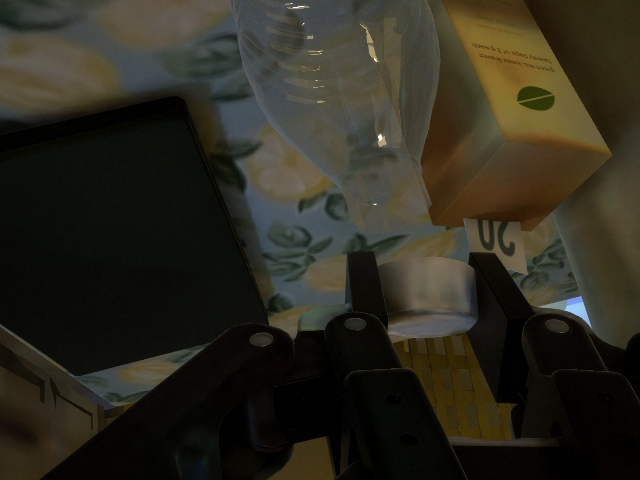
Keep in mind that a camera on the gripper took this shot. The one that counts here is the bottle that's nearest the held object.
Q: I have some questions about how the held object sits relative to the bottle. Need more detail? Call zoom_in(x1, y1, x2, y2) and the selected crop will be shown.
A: zoom_in(260, 150, 510, 400)
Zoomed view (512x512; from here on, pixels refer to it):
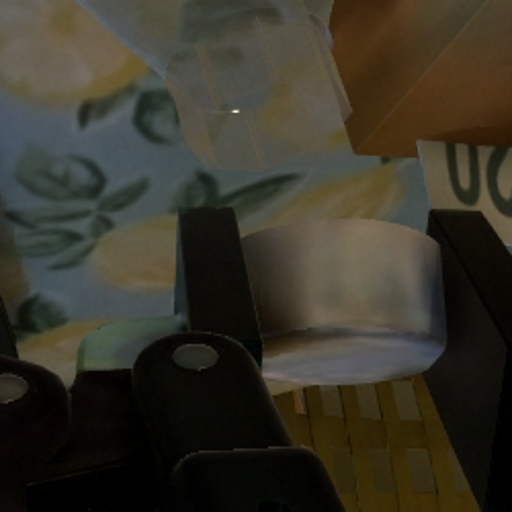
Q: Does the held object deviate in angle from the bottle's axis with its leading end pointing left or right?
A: right
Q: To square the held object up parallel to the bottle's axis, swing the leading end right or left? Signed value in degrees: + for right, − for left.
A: -14
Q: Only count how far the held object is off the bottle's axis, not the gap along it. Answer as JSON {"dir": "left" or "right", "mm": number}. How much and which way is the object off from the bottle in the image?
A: {"dir": "right", "mm": 2.5}
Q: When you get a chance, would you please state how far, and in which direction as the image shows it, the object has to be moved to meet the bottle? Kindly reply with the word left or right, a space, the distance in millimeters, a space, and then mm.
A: left 2.5 mm
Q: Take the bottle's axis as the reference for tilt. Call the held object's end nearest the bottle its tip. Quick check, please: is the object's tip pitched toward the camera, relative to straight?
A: Yes
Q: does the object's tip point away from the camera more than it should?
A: no
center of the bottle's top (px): (269, 126)
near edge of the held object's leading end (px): (315, 215)
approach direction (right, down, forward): [-0.20, -0.84, 0.50]
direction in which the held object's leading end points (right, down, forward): [0.01, -0.93, 0.38]
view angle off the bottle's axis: 59 degrees
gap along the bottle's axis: 20.4 mm
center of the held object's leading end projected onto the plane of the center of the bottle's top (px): (287, 123)
